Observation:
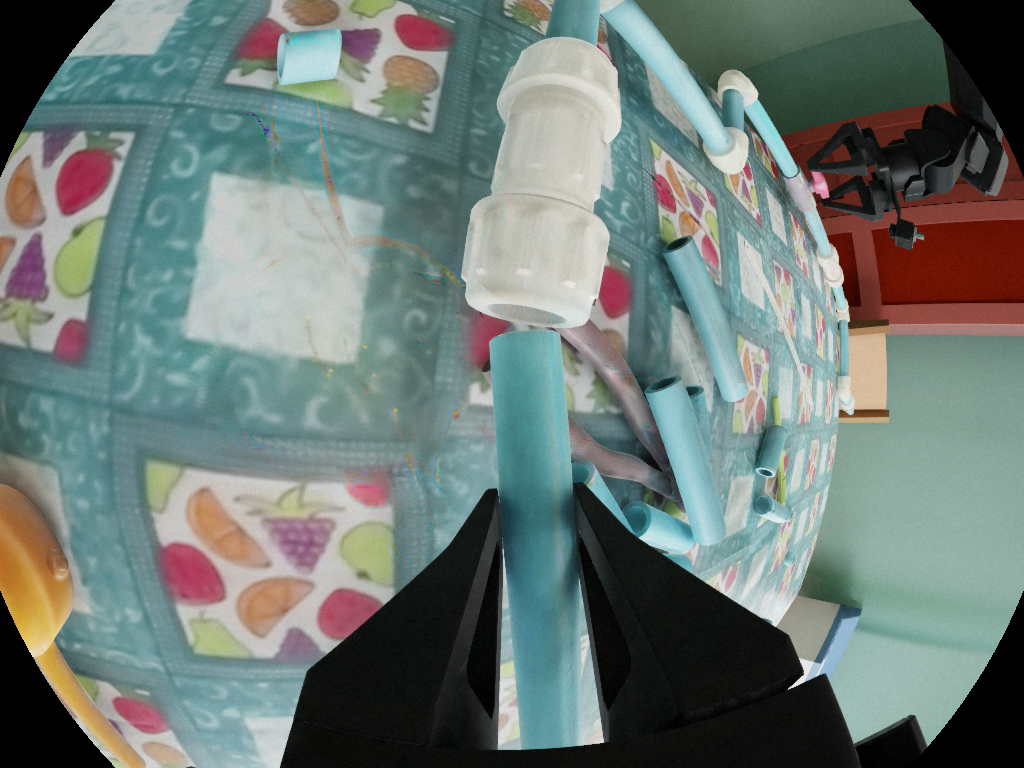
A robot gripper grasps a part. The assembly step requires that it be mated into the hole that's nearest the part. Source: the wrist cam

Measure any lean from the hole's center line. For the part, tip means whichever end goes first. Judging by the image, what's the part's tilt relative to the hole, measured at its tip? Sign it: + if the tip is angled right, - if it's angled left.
-13.8°
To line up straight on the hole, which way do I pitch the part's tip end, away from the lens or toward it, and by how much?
Toward the lens, 7.2°
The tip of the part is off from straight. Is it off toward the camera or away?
away
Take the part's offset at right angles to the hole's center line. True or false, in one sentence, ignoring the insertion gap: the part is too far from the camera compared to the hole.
True, it is too far from the camera.
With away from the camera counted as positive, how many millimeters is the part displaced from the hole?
6 mm
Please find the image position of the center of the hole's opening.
[526, 314]
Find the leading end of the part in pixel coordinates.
[524, 336]
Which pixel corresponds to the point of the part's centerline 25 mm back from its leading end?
[530, 421]
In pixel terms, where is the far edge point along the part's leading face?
[523, 344]
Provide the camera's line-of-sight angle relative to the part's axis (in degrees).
75.3
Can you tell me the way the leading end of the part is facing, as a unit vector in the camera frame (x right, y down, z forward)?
[-0.07, -0.99, 0.13]
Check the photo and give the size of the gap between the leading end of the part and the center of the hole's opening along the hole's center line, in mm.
5
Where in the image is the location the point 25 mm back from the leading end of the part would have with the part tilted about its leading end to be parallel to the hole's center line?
[509, 420]
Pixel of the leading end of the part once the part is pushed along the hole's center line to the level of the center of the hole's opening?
[527, 319]
